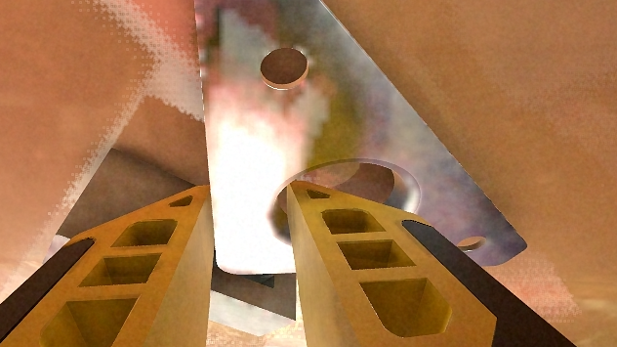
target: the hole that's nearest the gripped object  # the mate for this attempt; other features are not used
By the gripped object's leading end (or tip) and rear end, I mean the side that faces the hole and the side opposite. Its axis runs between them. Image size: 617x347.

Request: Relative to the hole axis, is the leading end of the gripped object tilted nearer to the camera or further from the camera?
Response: Nearer
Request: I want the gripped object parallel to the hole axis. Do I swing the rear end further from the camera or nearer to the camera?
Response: Nearer
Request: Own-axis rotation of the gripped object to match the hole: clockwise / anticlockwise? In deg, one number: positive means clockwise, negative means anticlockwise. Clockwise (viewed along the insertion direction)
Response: +5.8
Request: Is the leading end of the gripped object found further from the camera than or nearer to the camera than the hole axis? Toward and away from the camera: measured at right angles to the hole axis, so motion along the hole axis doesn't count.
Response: Nearer
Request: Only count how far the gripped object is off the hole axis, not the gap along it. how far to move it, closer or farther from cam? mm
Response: farther, 5.3 mm
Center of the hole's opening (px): [233, 266]
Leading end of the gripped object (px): [225, 268]
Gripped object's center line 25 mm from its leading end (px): [280, 240]
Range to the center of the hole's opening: 13.0 cm
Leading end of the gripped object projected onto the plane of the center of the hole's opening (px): [220, 271]
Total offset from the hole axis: 5.4 mm
